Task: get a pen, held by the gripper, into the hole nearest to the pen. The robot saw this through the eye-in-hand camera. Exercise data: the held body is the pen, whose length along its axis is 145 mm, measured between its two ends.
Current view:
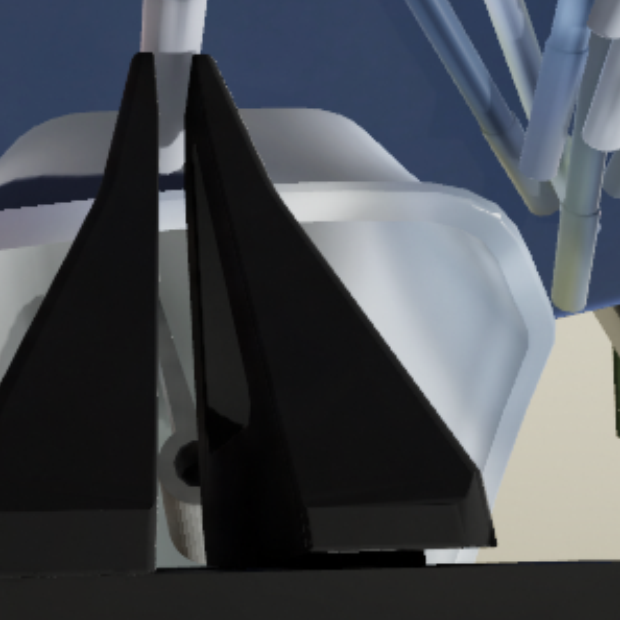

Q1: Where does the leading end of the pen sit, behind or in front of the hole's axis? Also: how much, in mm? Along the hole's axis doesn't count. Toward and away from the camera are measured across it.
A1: 2.4 mm behind
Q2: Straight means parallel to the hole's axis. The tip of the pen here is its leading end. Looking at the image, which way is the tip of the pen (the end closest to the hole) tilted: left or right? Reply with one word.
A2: left
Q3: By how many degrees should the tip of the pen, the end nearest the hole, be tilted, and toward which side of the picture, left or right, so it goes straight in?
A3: 8° to the right
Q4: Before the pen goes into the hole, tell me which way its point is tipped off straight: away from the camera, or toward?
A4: Away
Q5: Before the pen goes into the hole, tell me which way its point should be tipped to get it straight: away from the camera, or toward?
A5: Toward
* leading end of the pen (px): [160, 160]
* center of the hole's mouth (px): [198, 463]
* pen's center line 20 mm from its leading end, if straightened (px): [150, 78]
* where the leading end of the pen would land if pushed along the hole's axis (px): [198, 454]
